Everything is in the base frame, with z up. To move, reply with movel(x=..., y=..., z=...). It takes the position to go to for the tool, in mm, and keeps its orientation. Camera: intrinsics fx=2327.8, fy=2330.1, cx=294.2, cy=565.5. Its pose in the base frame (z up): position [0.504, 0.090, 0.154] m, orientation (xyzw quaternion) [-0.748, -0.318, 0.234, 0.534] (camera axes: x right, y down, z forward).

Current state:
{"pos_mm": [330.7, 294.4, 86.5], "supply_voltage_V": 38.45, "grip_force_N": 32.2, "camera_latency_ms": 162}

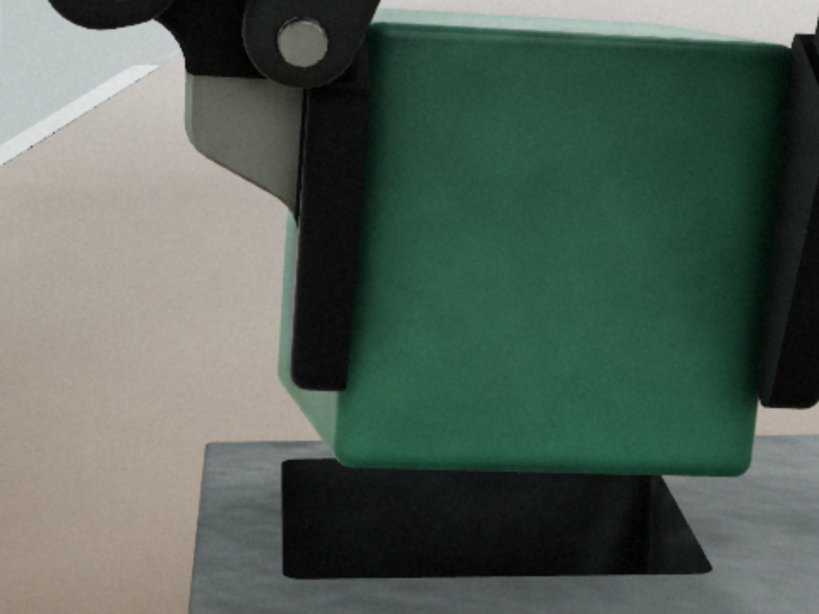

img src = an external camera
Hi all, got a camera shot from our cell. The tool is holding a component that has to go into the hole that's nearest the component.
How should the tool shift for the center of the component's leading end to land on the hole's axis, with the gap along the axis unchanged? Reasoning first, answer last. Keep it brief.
Now at [330.7, 294.4, 86.5]
Move by [-1.0, -1.8, 0.0]
x: 330.7 - 1.0 = 329.7
y: 294.4 - 1.8 = 292.6
z: 86.5 + 0.0 = 86.5
Final answer: movel(x=329.7, y=292.6, z=86.5)
